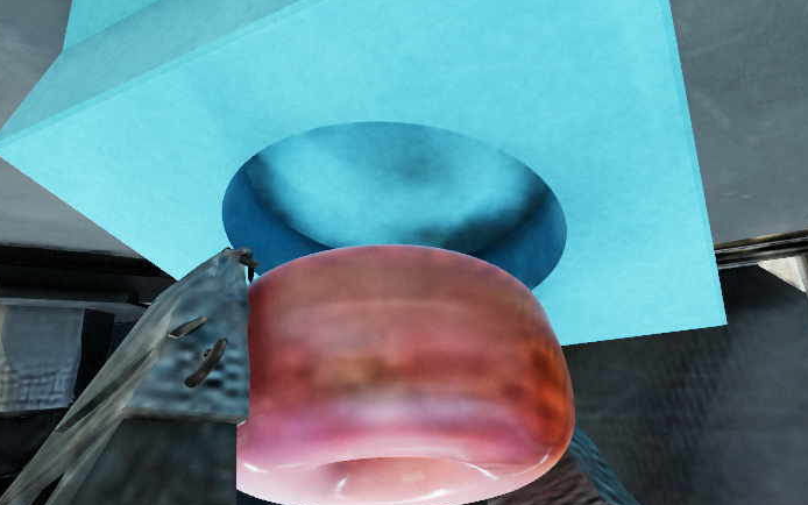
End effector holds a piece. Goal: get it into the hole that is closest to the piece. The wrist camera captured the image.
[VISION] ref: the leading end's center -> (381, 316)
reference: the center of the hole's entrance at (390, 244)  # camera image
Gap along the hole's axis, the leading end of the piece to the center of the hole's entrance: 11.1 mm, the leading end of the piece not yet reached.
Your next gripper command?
Tilt the piece's tail end 6° left, pivoting on its leading end. Shift the piece 7 mm to the near side. Then guide it straight in.
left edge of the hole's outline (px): (224, 229)
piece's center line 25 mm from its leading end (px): (386, 472)
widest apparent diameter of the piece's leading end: 289 px
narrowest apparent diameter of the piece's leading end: 135 px
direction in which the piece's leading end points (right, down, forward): [-0.02, -0.74, 0.68]
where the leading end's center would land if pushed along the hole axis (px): (385, 263)
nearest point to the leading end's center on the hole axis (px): (385, 298)
